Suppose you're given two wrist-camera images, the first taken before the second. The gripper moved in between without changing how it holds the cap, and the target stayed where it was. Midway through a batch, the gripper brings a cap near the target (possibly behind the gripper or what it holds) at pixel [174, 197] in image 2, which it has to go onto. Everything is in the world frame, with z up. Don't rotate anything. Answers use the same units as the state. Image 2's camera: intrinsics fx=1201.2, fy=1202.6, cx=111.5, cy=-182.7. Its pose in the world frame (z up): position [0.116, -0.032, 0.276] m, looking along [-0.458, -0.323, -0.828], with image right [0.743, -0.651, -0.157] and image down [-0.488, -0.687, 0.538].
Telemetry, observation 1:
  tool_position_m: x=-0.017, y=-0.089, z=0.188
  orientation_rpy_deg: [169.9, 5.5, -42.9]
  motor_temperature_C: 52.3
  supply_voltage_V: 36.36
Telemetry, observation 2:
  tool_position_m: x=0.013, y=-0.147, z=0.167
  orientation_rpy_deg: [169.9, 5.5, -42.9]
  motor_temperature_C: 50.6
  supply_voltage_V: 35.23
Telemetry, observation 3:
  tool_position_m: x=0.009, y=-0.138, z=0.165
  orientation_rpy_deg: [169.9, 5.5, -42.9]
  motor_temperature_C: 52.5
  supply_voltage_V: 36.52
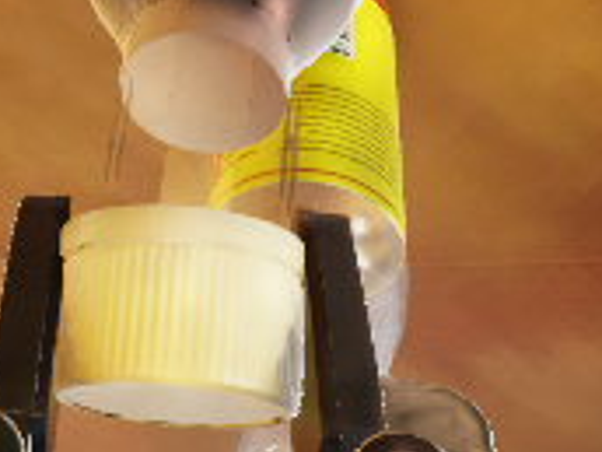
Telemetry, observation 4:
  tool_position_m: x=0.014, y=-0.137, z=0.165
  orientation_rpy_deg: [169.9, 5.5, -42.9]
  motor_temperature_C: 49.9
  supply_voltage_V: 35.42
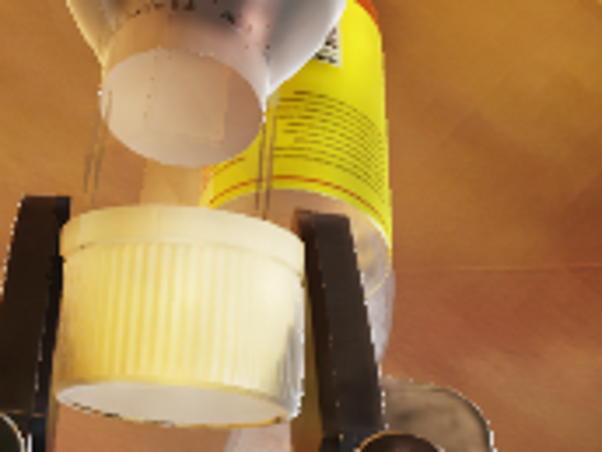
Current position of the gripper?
x=0.014, y=-0.137, z=0.165

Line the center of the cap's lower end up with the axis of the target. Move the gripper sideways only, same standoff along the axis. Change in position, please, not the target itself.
x=-0.002, y=0.001, z=0.000

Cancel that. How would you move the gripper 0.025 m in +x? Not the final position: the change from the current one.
x=0.025, y=0.000, z=0.000

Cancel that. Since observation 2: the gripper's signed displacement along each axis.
x=0.001, y=0.010, z=-0.002
